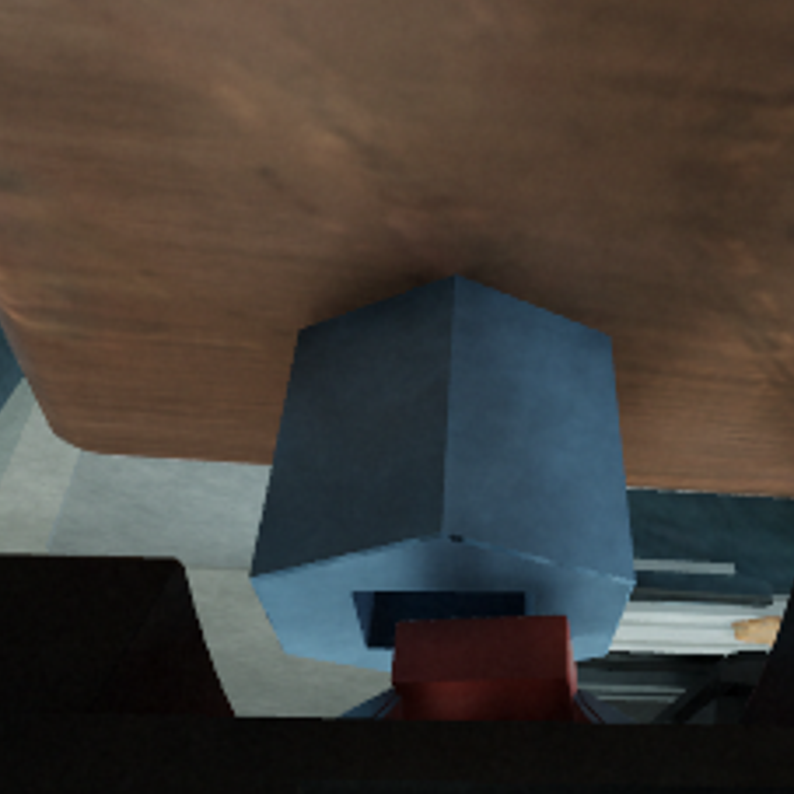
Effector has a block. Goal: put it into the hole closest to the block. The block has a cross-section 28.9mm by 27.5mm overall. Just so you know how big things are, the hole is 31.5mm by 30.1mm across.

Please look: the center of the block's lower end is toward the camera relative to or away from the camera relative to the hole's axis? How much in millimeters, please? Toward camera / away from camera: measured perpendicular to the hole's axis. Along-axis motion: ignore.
Toward, 2 mm
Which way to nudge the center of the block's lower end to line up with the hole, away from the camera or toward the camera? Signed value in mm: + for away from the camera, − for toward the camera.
+2
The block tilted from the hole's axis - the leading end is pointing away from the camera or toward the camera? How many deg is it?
Away, 3°
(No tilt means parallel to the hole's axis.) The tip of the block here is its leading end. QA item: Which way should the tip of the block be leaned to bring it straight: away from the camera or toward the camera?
The tip should be leaned 3° toward the camera.
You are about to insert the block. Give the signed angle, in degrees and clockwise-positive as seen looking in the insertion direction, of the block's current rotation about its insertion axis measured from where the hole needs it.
-9°
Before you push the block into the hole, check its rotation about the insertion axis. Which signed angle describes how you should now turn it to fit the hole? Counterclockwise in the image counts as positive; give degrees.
-9°
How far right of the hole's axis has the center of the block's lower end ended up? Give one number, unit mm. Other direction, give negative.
+8
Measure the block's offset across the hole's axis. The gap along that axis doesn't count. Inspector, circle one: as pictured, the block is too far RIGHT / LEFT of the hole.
Right
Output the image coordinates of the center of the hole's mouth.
[445, 622]
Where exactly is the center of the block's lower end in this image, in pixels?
[491, 647]
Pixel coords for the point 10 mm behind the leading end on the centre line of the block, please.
[489, 707]
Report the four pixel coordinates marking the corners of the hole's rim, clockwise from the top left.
[350, 590], [536, 592], [527, 649], [365, 649]
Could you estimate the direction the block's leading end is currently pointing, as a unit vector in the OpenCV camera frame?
[0.01, -0.71, 0.71]
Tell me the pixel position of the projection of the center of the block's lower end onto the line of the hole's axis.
[444, 650]
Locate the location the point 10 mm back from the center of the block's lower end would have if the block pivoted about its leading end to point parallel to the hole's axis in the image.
[490, 708]
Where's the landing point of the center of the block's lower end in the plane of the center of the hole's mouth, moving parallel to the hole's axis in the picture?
[491, 618]
